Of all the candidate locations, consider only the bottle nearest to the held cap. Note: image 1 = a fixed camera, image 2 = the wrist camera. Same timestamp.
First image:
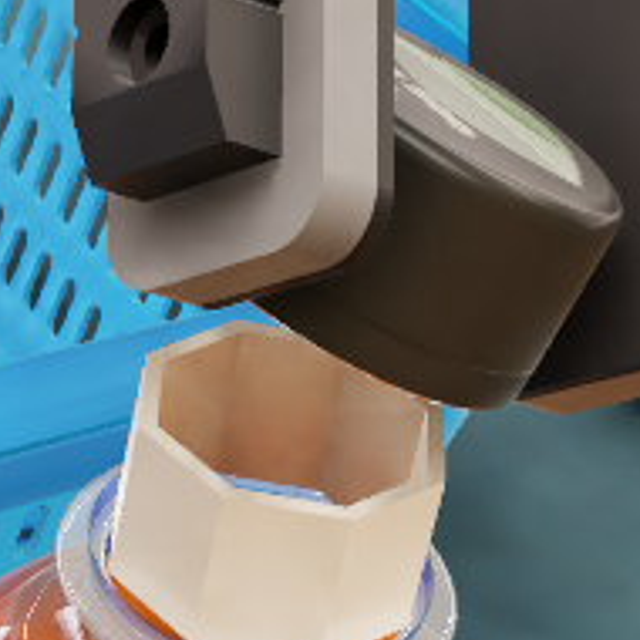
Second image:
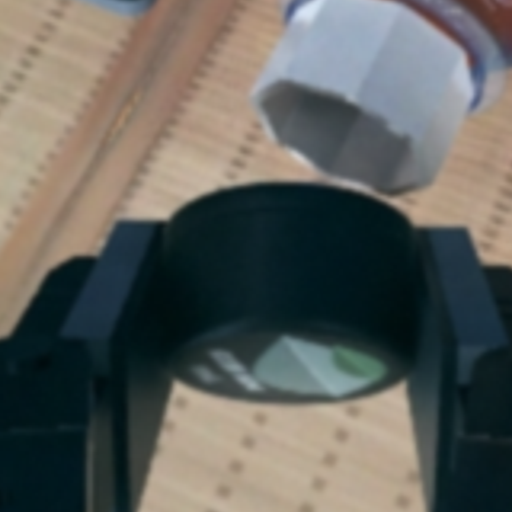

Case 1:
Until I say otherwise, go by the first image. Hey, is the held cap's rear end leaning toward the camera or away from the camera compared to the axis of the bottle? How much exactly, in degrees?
away, 16 degrees
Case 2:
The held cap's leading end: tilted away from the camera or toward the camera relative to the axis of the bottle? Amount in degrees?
toward, 16 degrees
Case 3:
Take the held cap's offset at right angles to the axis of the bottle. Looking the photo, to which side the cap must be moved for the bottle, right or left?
Left
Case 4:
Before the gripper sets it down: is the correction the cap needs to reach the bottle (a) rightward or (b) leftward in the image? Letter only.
b
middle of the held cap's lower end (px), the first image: [334, 292]
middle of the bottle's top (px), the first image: [295, 417]
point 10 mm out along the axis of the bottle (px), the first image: [320, 310]
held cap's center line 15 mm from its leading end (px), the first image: [439, 124]
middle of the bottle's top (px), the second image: [340, 141]
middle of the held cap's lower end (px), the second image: [290, 236]
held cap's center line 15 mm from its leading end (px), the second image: [288, 354]
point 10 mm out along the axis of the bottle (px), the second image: [306, 208]
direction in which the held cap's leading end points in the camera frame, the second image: [0.01, -0.88, 0.47]
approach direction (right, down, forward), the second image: [0.42, -0.82, 0.39]
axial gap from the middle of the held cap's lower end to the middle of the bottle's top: 13.3 mm
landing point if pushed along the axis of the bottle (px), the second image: [335, 147]
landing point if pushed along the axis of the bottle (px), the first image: [301, 434]
